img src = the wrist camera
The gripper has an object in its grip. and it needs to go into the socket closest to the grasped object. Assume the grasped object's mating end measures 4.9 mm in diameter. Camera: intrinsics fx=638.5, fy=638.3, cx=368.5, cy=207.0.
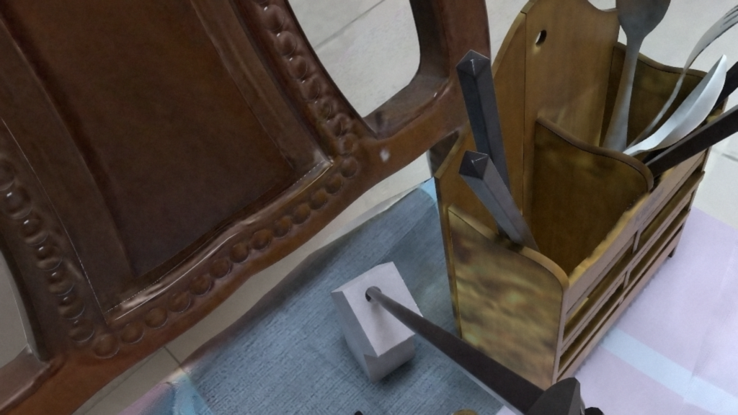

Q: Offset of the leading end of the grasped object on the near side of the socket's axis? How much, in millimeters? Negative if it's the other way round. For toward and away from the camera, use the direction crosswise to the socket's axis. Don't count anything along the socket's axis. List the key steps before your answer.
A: Leading end at (370, 291), socket at (373, 294)
Gap along the axis ≈ 0.9 mm
Pushed straight in, it lands at (370, 291)
Its miss has a component of 3.3 px to the near side
Scale that way ≈ 1.84 px/mm
Offset = 3.3 / 1.84 = 1.8 mm
Final answer: 1.8

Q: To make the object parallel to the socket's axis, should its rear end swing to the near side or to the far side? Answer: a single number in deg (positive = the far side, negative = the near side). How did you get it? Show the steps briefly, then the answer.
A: Leading end at (370, 291)
50 mm back along its center line: (390, 305)
If it were straight, that would be at (399, 288)
The difference has a component of 10.7 px to the near side
At about 2.13 px/mm, that's 10.7 / 2.13 = 5.0 mm
Its rear end leans asin(5.0 / 50) = 6° that way, so its leading end points to the far side
Final answer: 6

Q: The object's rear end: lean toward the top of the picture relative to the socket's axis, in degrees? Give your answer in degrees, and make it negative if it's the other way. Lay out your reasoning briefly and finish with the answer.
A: Leading end at (370, 291)
50 mm back along its center line: (390, 305)
If it were straight, that would be at (399, 288)
The difference has a component of 15.9 px toward the bottom of the picture
At about 2.26 px/mm, that's 15.9 / 2.26 = 7.0 mm
Its rear end leans asin(7.0 / 50) = 8° that way, so its leading end points toward the top of the picture
Final answer: -8

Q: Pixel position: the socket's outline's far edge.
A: (382, 294)

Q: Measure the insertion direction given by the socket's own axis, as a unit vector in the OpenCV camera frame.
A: [-0.26, 0.15, 0.95]

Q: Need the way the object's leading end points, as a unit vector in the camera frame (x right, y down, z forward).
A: [-0.17, 0.01, 0.98]

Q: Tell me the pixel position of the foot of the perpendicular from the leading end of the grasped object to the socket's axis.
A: (374, 294)
